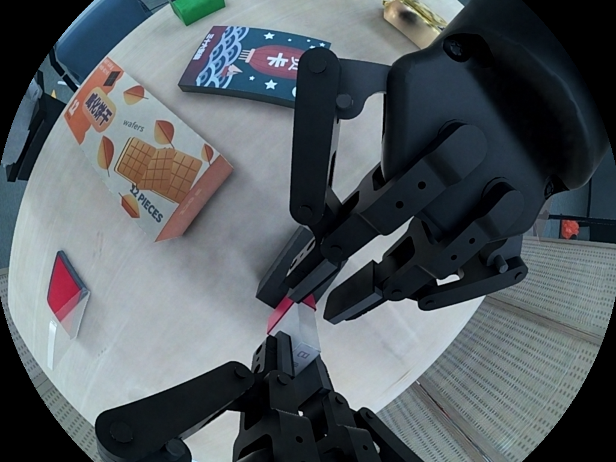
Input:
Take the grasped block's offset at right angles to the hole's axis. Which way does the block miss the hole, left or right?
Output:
left
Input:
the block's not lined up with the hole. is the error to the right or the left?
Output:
to the left
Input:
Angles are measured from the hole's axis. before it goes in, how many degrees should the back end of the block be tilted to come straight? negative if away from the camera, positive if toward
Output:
+6°
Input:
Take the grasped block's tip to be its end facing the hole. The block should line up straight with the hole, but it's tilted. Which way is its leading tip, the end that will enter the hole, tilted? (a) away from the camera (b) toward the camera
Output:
b
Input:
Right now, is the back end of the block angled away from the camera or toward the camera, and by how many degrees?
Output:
Away from the camera, 6 degrees
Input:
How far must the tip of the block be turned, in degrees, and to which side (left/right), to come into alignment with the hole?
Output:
3 degrees, left
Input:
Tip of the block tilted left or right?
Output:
Right
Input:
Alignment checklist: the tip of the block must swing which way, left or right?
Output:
left
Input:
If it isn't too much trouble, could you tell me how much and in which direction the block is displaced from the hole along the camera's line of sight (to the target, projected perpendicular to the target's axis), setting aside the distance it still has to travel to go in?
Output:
22.6 mm away from the camera
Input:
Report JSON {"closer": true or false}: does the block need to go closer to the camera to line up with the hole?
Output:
{"closer": true}
